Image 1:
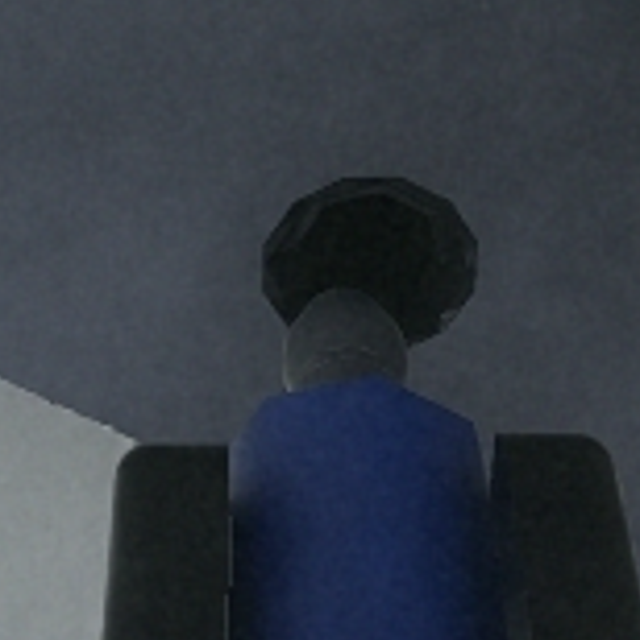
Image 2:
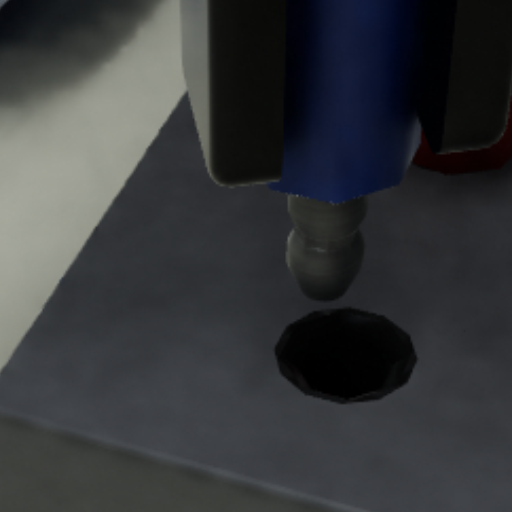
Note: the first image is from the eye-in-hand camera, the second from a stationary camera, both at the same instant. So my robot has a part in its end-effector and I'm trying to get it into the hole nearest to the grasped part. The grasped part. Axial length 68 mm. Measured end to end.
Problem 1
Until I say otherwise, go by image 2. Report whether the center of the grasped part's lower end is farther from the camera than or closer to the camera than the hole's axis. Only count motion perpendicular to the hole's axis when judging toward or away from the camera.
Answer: Farther

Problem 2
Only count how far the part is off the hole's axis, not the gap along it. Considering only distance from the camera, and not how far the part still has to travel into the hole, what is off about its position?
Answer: It is too far from the camera

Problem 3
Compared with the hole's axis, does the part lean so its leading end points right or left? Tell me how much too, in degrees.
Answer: 1° right

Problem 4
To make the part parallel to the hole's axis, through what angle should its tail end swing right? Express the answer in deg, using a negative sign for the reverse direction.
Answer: 1

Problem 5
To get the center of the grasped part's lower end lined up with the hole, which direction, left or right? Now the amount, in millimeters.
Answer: 3 mm right

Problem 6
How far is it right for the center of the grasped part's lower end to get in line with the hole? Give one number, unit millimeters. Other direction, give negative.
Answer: 3

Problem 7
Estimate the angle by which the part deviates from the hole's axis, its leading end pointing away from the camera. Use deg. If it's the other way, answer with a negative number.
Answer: 0
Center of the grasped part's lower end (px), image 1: (341, 316)
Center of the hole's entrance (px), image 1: (370, 267)
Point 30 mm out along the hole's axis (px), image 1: (406, 549)
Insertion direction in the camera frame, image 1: [-0.02, -0.46, 0.89]
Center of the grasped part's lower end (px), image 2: (323, 287)
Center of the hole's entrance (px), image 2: (345, 354)
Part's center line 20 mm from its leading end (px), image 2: (331, 134)
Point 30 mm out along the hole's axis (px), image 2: (367, 129)
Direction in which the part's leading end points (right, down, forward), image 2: [0.11, 0.67, 0.74]
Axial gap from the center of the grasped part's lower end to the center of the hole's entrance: 8 mm
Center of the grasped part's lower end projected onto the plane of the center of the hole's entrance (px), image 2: (319, 346)
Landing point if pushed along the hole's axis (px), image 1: (334, 246)

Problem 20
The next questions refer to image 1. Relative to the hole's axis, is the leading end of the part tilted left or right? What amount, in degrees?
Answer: 1° right
